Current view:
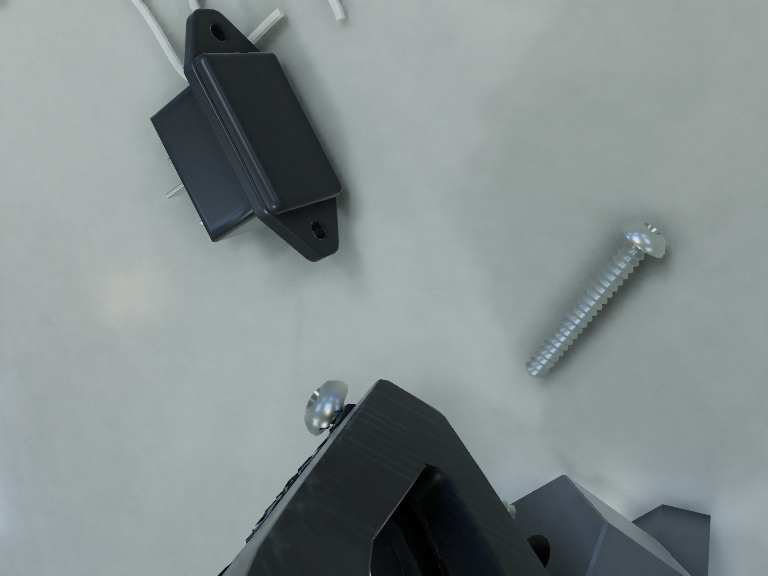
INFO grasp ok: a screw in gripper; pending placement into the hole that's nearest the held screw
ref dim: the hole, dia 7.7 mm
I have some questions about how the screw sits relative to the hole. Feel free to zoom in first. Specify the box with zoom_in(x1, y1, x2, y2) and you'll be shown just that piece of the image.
zoom_in(460, 396, 640, 576)
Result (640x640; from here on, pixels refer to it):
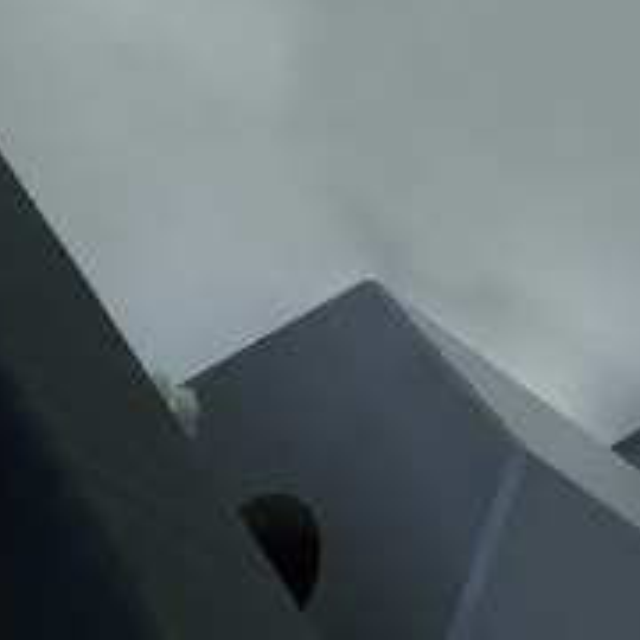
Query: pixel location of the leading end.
(183, 447)
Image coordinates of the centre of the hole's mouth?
(252, 578)
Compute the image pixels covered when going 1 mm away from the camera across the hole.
15.4
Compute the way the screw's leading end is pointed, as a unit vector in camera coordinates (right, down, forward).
[0.80, 0.54, 0.24]
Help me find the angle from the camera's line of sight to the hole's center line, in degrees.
53 deg
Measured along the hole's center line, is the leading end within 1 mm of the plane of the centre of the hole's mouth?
no
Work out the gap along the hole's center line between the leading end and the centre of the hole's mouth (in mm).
8.6 mm
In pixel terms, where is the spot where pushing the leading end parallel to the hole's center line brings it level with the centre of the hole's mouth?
(334, 548)
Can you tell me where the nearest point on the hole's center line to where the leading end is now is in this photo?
(103, 480)
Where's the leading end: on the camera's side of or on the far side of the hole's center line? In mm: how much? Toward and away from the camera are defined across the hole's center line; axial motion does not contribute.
camera's side, 3.5 mm
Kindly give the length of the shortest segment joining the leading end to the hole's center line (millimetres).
4.5 mm
